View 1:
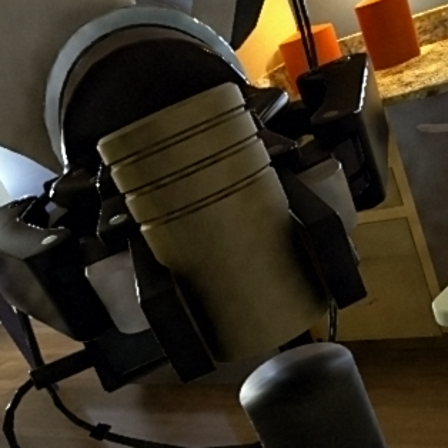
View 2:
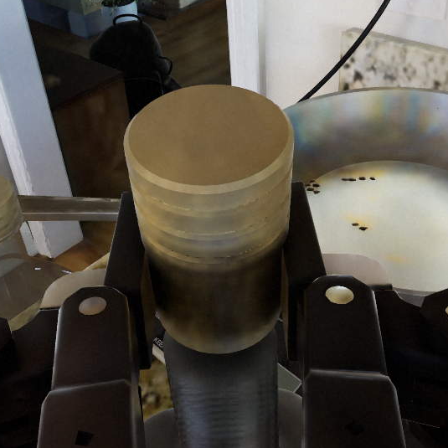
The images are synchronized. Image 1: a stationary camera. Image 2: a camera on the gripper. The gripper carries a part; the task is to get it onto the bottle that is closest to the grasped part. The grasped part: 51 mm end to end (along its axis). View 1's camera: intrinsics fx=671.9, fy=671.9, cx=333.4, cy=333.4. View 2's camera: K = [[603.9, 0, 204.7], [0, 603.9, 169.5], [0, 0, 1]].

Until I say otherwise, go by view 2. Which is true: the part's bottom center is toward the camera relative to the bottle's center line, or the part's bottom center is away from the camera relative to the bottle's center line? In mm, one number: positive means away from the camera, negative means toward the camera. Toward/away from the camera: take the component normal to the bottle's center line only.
0.4

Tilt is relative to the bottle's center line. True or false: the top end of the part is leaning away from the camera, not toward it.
False

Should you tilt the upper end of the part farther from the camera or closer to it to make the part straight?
farther
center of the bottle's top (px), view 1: [295, 376]
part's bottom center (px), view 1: [270, 327]
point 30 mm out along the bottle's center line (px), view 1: [247, 267]
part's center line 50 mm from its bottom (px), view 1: [168, 116]
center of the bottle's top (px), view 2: [219, 340]
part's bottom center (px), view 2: [218, 297]
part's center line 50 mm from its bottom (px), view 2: [208, 134]
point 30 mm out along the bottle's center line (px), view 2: [210, 251]
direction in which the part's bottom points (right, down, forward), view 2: [0.05, 0.74, 0.67]
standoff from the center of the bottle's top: 14.7 mm
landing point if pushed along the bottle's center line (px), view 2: [222, 338]
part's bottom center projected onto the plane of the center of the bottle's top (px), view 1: [293, 379]
